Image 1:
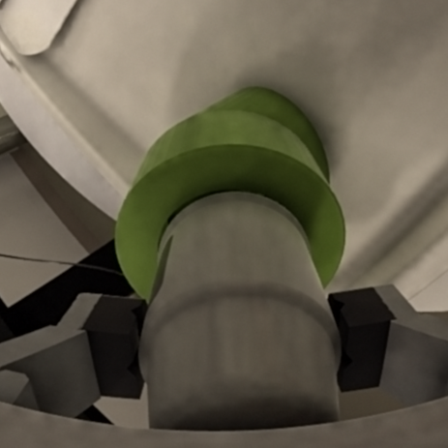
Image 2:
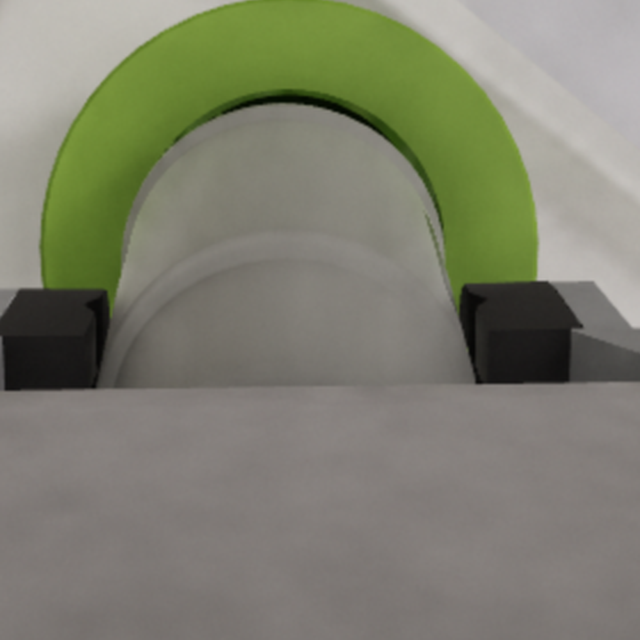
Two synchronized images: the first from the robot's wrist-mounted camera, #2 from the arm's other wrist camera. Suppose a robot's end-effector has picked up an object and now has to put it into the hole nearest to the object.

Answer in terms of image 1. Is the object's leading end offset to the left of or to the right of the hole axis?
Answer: right
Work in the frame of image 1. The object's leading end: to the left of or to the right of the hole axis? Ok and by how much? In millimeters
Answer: 1 mm right
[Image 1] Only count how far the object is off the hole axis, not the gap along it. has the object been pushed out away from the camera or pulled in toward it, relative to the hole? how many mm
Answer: pulled in toward the camera, 1 mm
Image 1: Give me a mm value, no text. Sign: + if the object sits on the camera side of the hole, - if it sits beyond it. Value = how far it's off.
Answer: 1
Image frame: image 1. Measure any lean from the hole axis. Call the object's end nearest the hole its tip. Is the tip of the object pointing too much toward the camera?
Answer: No
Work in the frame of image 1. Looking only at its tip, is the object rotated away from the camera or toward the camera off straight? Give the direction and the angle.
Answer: Away from the camera, 12°
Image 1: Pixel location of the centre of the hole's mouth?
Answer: (231, 253)
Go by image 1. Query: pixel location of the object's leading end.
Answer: (234, 262)
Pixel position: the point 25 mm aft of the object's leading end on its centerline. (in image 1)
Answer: (236, 303)
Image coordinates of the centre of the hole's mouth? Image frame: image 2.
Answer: (288, 244)
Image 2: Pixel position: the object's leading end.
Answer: (282, 258)
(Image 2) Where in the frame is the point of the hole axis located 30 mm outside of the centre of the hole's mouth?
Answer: (288, 268)
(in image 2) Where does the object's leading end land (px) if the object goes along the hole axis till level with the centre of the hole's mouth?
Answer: (283, 254)
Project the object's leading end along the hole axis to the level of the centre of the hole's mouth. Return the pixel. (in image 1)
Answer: (233, 249)
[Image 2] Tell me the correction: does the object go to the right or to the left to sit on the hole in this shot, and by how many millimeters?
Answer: To the right, 1 millimeter
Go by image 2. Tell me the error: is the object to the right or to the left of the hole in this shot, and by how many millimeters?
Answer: To the left, 1 millimeter
